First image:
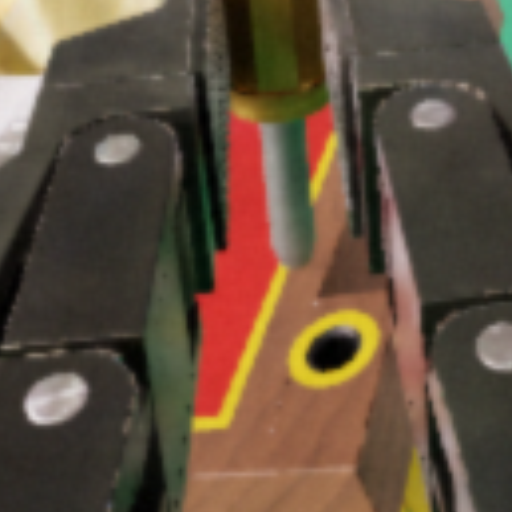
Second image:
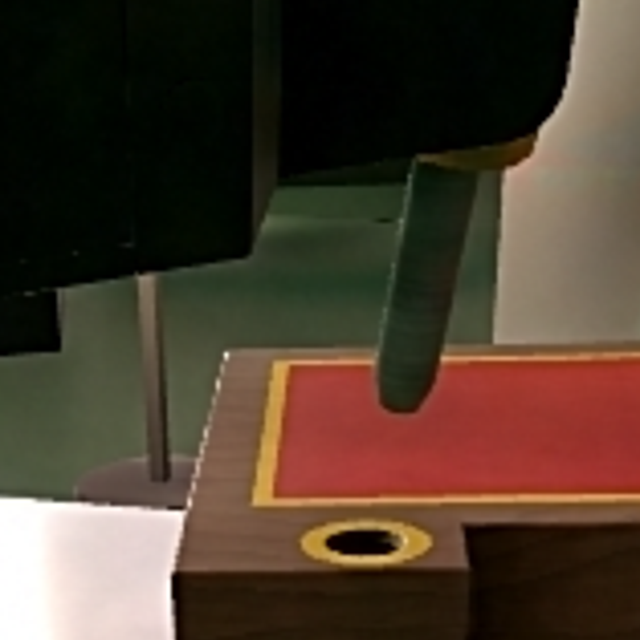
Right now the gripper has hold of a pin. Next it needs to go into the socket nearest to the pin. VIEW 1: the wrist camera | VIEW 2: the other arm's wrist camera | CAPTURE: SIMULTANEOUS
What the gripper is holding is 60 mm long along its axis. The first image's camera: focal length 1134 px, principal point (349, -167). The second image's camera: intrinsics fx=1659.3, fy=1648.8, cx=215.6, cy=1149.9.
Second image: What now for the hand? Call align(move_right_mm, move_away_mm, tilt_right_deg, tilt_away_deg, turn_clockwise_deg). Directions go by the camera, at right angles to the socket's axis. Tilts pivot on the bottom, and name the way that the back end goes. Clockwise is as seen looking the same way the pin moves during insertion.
align(-2.9, -1.8, -9, 14, 0)

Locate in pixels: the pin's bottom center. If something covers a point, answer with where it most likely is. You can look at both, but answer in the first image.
(295, 261)

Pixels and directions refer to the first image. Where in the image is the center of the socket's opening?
(333, 347)

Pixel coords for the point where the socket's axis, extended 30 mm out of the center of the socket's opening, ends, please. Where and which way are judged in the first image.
(253, 169)

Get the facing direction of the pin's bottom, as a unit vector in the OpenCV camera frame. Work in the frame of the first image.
[0.07, 0.97, 0.23]

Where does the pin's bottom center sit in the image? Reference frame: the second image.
(399, 405)

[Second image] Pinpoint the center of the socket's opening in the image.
(365, 542)

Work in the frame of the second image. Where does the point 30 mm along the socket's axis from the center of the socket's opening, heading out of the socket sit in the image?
(372, 203)

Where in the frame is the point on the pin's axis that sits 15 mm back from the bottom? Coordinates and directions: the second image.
(431, 245)

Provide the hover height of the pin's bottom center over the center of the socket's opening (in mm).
12

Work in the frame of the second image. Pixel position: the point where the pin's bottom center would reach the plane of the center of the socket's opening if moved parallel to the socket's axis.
(394, 535)

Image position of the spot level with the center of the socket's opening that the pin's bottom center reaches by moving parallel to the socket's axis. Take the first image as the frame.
(327, 332)

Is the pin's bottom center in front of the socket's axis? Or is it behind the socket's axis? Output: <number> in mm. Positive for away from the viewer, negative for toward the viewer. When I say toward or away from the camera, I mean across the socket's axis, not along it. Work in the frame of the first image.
3

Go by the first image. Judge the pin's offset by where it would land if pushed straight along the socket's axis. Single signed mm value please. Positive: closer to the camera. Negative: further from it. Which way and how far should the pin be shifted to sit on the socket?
3
